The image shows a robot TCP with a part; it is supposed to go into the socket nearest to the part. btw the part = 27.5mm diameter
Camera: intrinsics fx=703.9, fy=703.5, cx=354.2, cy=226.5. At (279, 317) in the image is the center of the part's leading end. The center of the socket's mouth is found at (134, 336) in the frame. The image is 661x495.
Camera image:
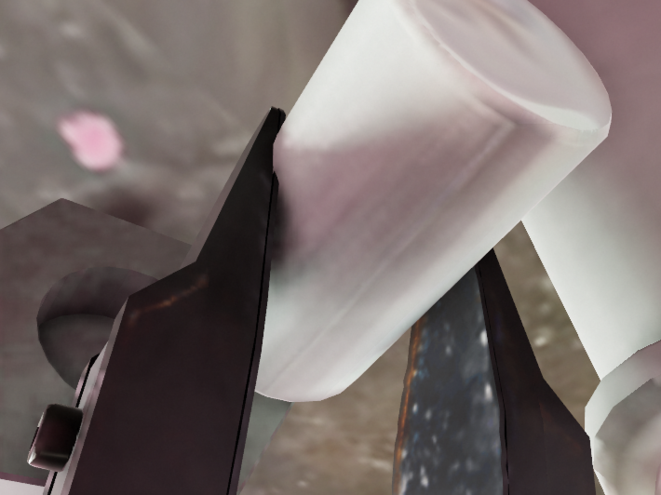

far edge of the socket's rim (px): (174, 289)

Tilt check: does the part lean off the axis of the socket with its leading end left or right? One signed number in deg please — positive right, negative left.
1

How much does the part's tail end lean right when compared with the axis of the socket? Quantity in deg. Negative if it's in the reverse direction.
-1
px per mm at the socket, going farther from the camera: 4.9
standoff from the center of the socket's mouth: 18 mm
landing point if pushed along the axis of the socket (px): (219, 392)

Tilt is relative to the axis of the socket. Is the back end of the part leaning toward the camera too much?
Yes

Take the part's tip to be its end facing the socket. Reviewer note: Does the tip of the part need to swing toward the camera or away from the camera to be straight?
The tip needs to swing 10° toward the camera.
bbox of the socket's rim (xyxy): [36, 266, 218, 416]
